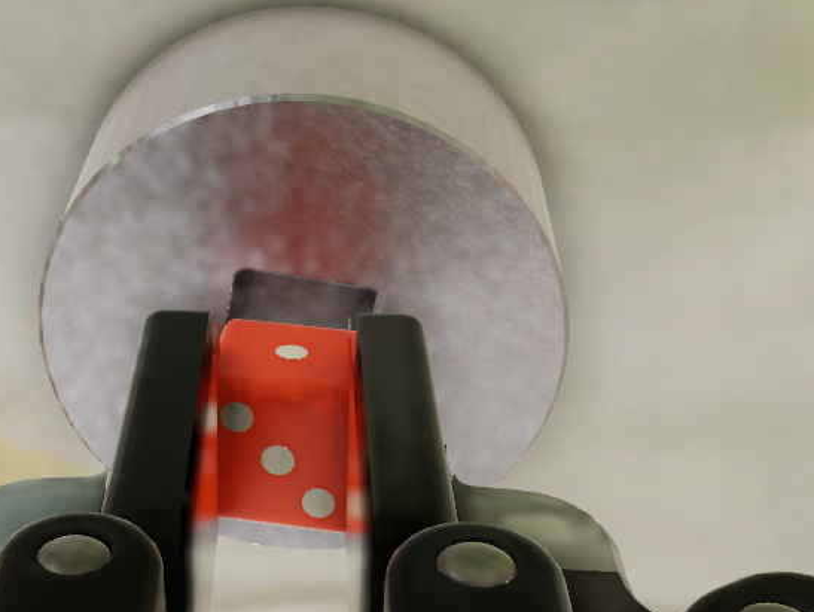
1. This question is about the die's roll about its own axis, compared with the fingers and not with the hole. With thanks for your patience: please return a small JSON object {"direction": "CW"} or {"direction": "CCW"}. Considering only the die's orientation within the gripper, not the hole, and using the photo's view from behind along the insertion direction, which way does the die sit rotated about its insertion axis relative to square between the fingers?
{"direction": "CW"}

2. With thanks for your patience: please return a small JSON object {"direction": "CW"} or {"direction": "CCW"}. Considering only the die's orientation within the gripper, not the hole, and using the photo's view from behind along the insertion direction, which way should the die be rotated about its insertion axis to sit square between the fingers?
{"direction": "CCW"}

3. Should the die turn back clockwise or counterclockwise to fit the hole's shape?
clockwise

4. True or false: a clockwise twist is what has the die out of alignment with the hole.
False

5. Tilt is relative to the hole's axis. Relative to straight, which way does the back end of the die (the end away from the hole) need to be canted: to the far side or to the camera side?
Far side

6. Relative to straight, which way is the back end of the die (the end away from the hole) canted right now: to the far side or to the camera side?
Camera side

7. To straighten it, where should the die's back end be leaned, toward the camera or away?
It should be leaned away from the camera.

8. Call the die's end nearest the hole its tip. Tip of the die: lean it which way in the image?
Left
